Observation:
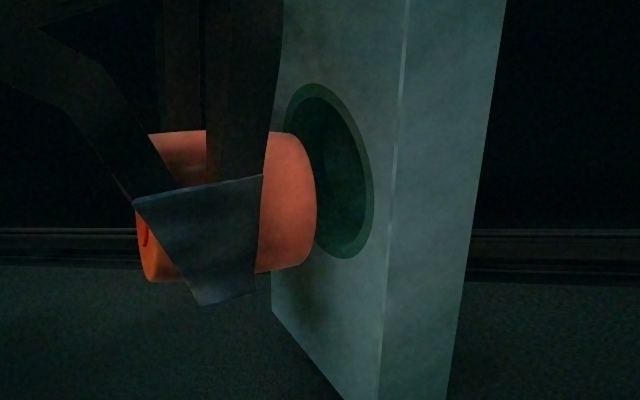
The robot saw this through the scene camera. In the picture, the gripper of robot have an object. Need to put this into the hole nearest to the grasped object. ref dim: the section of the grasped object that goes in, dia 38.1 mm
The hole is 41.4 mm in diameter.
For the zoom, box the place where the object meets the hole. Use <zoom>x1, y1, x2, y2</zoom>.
<zoom>140, 0, 510, 370</zoom>
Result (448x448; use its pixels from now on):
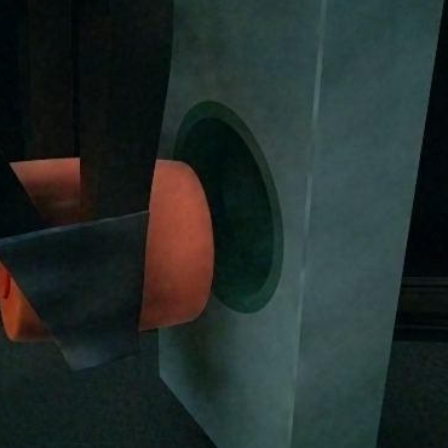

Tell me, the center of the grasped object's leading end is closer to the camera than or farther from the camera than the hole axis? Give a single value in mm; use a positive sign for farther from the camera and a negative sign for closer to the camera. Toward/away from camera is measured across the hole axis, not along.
6

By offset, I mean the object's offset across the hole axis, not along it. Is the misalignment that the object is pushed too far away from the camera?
Yes

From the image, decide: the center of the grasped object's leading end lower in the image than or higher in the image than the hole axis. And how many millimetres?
5 mm lower

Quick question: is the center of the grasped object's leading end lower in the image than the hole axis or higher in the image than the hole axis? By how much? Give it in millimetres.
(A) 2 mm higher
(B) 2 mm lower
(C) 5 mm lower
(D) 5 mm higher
C

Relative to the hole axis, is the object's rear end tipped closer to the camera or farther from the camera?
farther

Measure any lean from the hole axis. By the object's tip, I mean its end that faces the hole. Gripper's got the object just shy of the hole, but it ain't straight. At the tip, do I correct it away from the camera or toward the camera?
Away

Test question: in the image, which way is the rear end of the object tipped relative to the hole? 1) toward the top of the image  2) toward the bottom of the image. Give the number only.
1

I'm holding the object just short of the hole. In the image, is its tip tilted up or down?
Down

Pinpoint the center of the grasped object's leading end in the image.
(184, 241)

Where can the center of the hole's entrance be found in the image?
(221, 209)

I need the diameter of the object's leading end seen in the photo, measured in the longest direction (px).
160

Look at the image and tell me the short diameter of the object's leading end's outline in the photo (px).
56

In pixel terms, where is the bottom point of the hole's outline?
(243, 298)

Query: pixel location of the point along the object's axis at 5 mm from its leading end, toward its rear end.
(163, 242)

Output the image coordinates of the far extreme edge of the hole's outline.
(184, 219)

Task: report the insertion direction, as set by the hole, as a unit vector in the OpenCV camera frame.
[0.86, -0.22, 0.45]

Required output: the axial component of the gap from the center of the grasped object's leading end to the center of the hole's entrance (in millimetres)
8

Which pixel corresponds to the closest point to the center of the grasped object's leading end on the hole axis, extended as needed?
(189, 217)

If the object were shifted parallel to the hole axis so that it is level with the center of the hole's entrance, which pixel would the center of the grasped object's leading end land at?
(215, 233)
